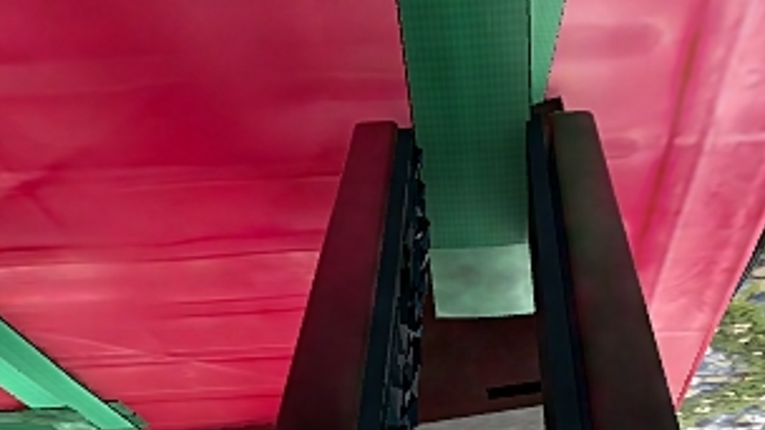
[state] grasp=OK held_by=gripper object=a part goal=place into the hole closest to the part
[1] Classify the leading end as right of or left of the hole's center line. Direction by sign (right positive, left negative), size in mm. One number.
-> -0.9
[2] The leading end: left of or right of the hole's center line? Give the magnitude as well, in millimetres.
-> 0.9 mm left
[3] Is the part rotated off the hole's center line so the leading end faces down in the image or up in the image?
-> Down
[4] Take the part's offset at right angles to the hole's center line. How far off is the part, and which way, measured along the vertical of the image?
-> 2.5 mm toward the top
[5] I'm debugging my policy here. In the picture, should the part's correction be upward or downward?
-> Downward
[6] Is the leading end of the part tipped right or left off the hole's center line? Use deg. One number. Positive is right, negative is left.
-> -12
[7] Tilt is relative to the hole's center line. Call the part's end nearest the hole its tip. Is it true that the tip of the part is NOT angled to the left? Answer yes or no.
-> no
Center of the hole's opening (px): [530, 388]
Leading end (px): [486, 313]
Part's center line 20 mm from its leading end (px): [478, 211]
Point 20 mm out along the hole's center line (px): [501, 342]
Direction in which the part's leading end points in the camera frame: [0.07, 0.82, 0.57]
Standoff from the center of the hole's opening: 25.6 mm
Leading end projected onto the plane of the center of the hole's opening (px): [524, 375]
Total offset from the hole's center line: 2.6 mm
